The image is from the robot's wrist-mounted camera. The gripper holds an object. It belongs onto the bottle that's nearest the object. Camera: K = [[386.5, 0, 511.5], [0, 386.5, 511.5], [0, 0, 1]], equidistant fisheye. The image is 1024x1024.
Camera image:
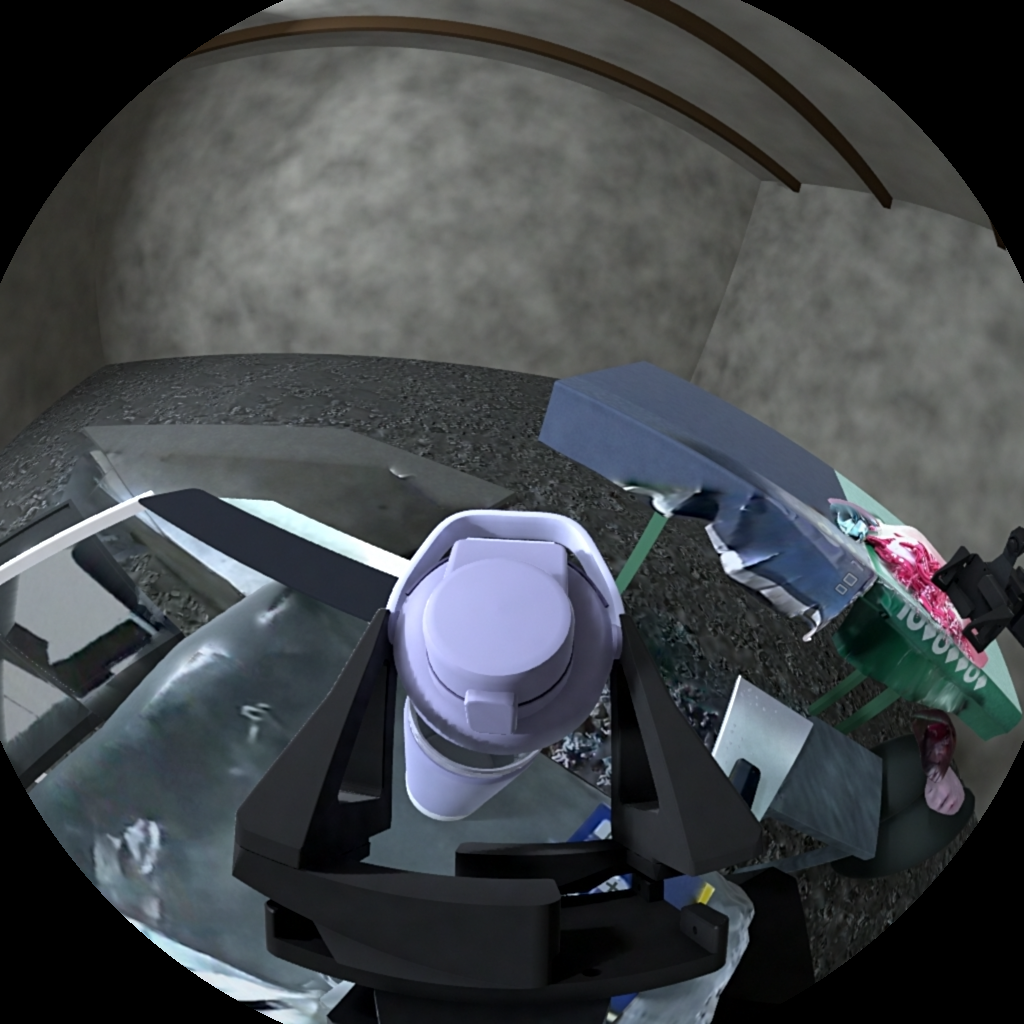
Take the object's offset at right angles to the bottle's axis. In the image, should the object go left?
Yes

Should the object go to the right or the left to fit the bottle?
It should go to the left.

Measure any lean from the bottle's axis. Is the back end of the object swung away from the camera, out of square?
No

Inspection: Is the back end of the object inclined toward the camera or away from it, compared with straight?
The back end is inclined 5° toward the camera.

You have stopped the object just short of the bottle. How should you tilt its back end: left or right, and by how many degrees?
Right, 12°

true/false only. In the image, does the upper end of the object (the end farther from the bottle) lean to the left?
true
